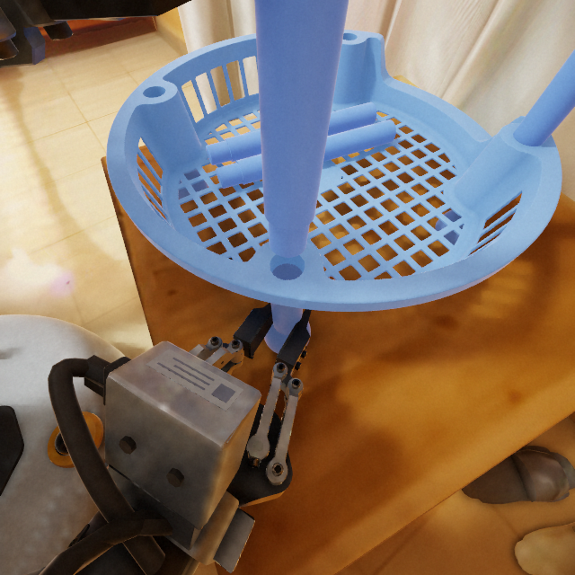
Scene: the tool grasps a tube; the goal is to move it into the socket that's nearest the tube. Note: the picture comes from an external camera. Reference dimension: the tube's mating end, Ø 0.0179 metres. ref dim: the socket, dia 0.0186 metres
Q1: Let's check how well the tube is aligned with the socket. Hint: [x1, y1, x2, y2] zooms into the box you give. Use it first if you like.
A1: [170, 90, 430, 350]
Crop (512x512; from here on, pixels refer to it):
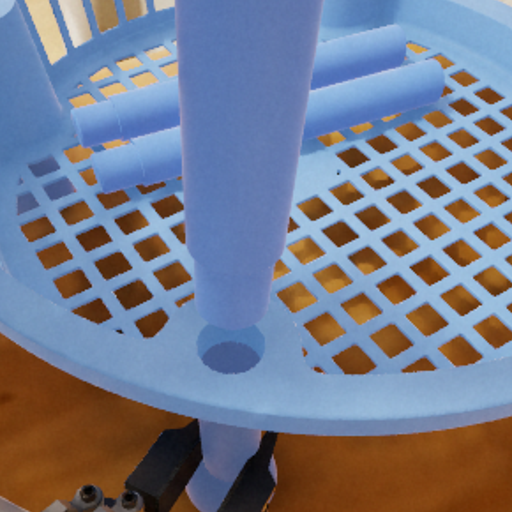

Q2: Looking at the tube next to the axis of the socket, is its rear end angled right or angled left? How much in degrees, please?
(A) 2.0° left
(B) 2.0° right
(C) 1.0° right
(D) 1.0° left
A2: B

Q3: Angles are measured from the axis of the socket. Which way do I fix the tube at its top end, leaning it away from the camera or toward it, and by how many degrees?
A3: Toward the camera, 3.0°

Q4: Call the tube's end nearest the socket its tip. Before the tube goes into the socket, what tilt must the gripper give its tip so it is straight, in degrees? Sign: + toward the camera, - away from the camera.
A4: -3.0°
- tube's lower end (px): (231,303)
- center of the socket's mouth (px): (230,344)
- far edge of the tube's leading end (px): (231,276)
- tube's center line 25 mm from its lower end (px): (236,221)
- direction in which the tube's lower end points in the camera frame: [-0.04, 0.54, 0.84]
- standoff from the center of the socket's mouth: 19 mm
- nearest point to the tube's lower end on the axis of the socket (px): (230,301)
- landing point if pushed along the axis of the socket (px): (231,346)
